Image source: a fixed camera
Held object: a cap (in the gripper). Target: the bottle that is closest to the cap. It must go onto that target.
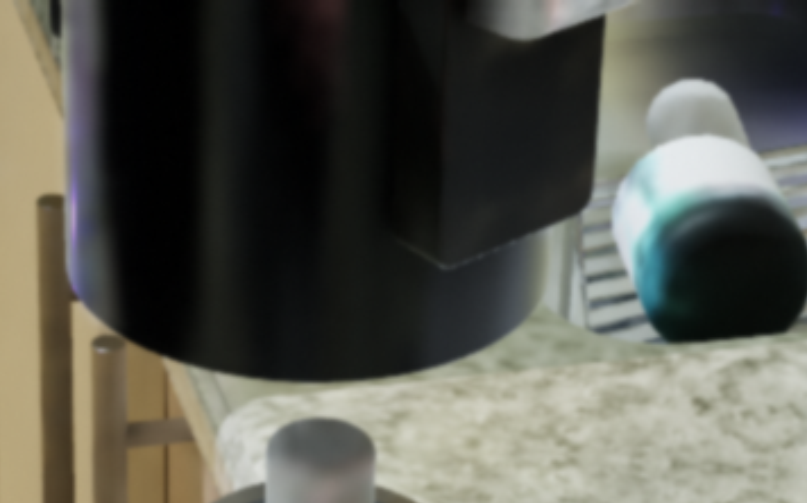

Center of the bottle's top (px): (320, 440)
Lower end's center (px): (309, 259)
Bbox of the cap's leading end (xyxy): [67, 150, 549, 383]
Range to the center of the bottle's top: 37.4 cm
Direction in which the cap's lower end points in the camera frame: [-0.05, 0.85, 0.53]
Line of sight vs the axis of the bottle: 59 degrees
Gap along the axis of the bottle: 19.7 mm
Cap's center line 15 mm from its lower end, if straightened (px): (312, 133)
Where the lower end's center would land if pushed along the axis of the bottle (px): (305, 417)

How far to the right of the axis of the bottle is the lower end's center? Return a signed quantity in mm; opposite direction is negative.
-1.8

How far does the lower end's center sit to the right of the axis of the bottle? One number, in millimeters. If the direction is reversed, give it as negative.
-1.8

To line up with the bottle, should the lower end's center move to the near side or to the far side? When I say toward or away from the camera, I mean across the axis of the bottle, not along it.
Near side

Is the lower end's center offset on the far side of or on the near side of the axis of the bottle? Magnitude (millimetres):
Far side, 4.8 mm

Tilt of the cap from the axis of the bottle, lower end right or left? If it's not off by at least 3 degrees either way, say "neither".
neither
